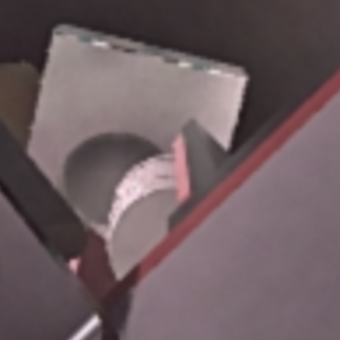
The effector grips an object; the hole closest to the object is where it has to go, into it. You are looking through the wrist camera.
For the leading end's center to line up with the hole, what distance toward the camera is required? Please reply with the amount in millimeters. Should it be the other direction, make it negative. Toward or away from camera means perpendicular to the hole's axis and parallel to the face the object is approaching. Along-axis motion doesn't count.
0.8

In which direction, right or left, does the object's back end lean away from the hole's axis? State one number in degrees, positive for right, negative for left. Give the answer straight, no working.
1

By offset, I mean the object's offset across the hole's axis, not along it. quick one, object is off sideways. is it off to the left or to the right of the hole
to the right
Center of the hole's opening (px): (116, 189)
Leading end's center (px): (169, 210)
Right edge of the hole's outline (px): (176, 197)
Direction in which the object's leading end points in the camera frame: [-0.04, -0.14, 0.99]
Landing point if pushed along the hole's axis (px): (170, 200)
